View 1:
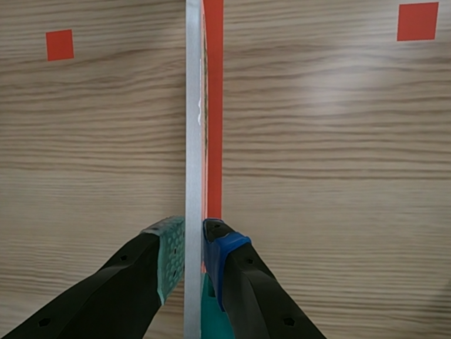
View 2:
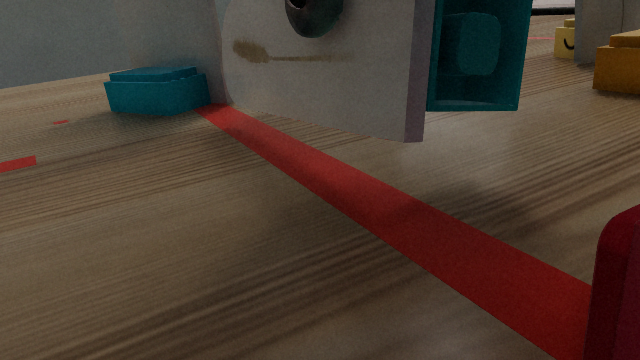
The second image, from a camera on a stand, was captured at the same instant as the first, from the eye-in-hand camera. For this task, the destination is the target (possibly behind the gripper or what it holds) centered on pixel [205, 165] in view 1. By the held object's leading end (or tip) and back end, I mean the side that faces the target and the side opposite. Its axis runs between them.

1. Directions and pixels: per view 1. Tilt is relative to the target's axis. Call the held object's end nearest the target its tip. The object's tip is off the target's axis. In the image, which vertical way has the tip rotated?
Down
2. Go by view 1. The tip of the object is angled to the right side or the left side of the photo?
It is angled to the left side.
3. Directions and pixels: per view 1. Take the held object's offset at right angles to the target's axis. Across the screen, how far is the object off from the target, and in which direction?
1 mm to the right
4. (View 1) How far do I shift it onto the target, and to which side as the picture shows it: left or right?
1 mm to the left
